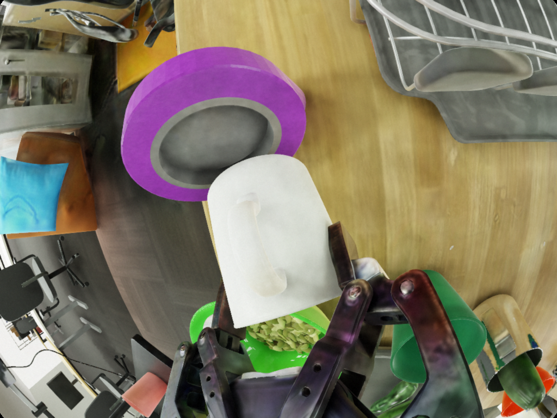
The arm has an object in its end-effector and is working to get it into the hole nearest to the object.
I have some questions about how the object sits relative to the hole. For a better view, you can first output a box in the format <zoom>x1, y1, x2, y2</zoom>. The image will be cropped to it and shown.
<zoom>40, 0, 380, 340</zoom>
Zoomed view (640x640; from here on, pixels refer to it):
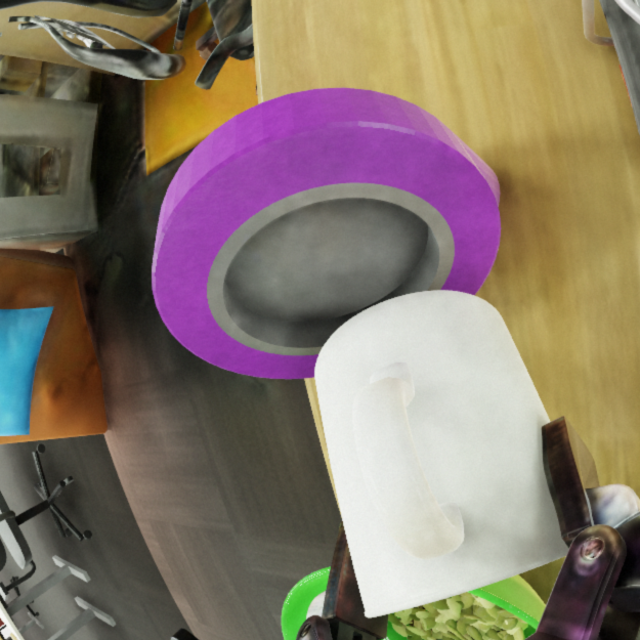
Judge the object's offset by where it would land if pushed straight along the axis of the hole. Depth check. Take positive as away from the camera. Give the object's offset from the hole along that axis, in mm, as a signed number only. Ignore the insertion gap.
+28.5
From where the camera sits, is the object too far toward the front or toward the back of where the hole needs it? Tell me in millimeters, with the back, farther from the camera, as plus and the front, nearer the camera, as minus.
+28.5 mm
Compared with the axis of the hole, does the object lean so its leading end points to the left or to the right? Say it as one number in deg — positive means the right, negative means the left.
1
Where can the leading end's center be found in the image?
(407, 343)
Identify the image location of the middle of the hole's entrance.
(333, 284)
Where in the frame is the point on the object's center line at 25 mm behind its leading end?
(427, 406)
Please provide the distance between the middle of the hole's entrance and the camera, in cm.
14.1 cm
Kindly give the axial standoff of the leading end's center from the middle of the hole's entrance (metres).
0.0114
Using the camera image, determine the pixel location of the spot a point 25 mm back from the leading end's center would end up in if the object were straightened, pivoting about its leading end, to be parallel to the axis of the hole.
(428, 406)
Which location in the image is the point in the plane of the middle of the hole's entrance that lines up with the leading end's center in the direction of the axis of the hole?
(398, 318)
